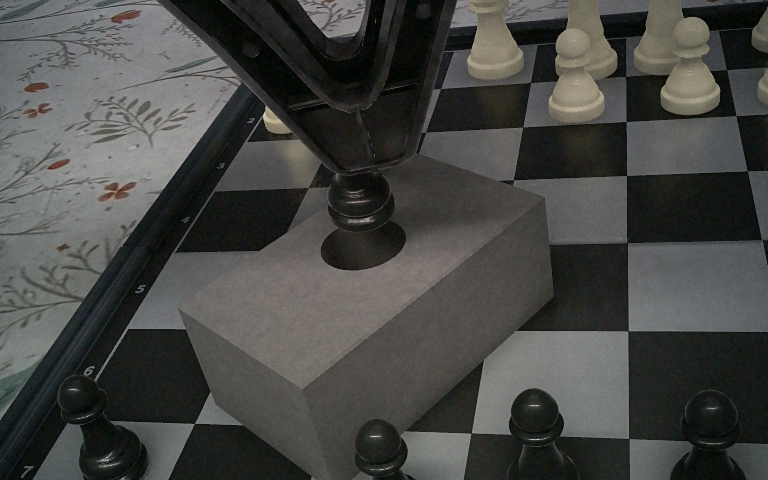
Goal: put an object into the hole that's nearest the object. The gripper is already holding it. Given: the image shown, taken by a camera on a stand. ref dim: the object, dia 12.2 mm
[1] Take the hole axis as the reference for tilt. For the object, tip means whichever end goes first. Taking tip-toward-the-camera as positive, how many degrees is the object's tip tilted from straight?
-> -6.0 degrees
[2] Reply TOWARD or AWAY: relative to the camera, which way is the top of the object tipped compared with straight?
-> TOWARD
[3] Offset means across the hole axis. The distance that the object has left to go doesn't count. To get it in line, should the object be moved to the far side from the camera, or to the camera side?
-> To the far side from the camera, 1.2 mm.
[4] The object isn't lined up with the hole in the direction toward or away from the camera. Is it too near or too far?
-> Too near
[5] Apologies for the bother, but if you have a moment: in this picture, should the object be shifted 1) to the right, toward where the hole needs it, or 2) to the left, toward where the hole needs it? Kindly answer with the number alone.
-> 2
